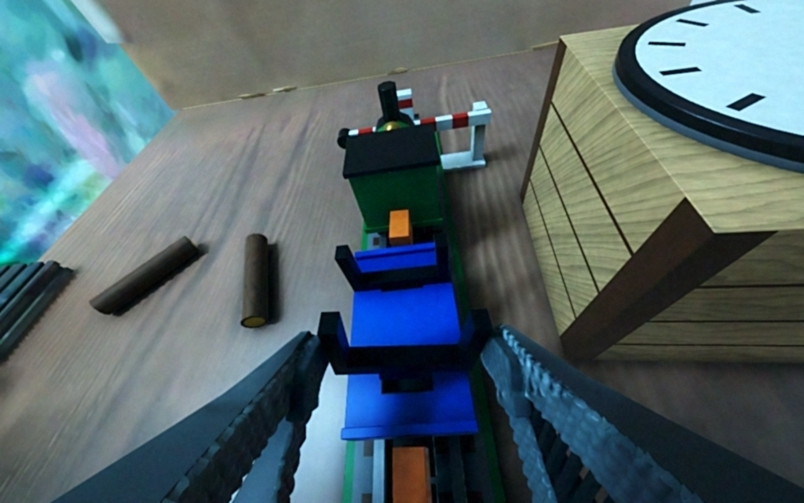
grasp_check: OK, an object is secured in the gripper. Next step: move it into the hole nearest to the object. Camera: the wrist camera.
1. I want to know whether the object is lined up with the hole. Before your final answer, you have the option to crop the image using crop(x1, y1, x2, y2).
crop(320, 300, 450, 430)
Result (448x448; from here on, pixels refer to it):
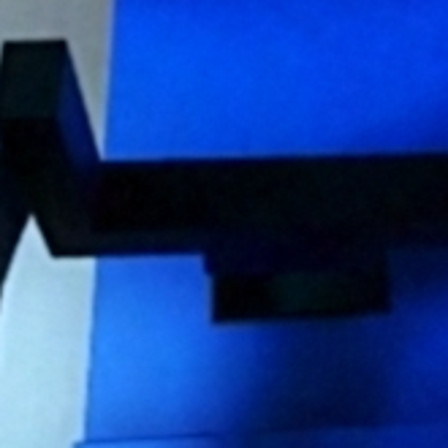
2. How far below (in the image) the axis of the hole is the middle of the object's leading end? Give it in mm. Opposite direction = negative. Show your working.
Bottom at [287, 246], hole at [297, 271]
Gap along the axis ≈ 12.0 mm
Pushed straight in, it lands at [300, 267]
Its miss has a component of 3.5 px toward the top of the picture
Scale that way ≈ 8.09 px/mm
Offset = 3.5 / 8.09 = 0.4 mm
=> -0.4
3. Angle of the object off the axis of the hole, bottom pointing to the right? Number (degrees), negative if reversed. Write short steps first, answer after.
Bottom at [287, 246]
30 mm back along its center line: [292, 135]
If it were straight, that would be at [243, 172]
The difference has a component of 47.5 px to the right
At about 9.95 px/mm, that's 47.5 / 9.95 = 4.8 mm
Its upper end leans asin(4.8 / 30) = 9° that way, so its bottom points to the left
=> -9
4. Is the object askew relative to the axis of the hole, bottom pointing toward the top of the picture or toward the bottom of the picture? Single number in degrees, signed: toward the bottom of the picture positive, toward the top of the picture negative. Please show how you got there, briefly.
Bottom at [287, 246]
30 mm back along its center line: [292, 135]
If it were straight, that would be at [243, 172]
The difference has a component of 36.2 px toward the top of the picture
At about 10.11 px/mm, that's 36.2 / 10.11 = 3.6 mm
Its upper end leans asin(3.6 / 30) = 7° that way, so its bottom points toward the bottom of the picture
=> 7
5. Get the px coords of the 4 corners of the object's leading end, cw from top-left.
[209, 218], [362, 213], [368, 274], [208, 279]
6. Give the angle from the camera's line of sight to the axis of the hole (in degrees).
14°
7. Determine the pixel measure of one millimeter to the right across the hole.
7.5
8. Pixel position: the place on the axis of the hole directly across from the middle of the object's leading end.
[284, 249]
